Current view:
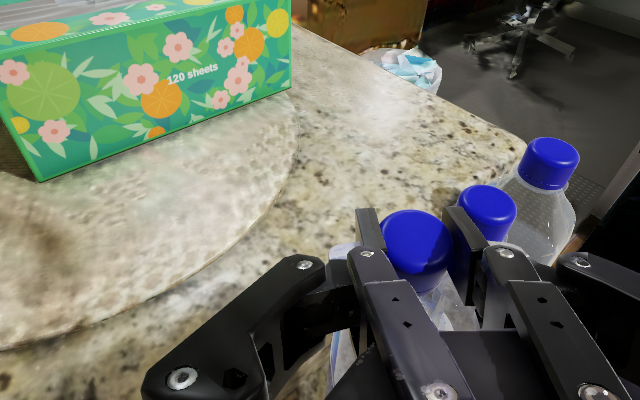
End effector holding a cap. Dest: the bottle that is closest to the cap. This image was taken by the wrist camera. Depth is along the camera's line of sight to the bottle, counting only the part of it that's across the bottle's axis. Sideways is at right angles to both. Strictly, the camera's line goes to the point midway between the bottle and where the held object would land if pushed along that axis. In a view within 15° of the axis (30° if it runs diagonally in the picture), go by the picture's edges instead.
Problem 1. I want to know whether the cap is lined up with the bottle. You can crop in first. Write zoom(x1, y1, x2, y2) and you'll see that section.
zoom(350, 220, 490, 360)
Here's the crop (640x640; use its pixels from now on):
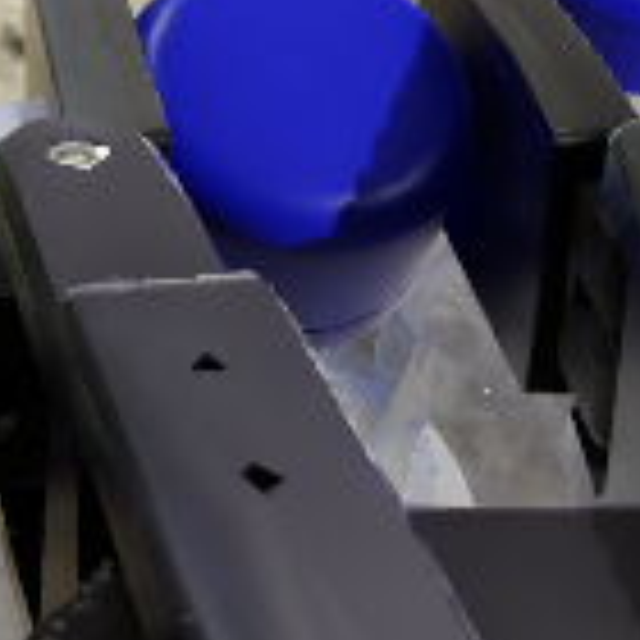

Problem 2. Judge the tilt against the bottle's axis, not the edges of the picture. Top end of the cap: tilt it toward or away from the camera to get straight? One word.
away

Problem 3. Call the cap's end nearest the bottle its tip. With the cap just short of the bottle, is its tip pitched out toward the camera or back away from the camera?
Back away from the camera

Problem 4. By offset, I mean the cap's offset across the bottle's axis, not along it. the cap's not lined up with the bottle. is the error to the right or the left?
to the left

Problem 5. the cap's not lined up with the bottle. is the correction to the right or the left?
to the right

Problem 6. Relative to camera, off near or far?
Far

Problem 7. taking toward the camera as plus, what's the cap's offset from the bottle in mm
-3.9 mm
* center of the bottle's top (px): (307, 344)
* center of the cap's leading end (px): (259, 205)
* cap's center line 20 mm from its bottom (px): (299, 77)
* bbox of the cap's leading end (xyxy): [94, 70, 425, 356]
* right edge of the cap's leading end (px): (422, 264)
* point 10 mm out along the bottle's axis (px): (330, 280)
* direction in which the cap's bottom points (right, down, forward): [0.00, 0.64, 0.77]
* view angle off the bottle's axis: 36.3°

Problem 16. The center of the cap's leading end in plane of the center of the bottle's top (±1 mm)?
no
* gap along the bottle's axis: 11.6 mm
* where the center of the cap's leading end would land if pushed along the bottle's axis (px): (236, 282)
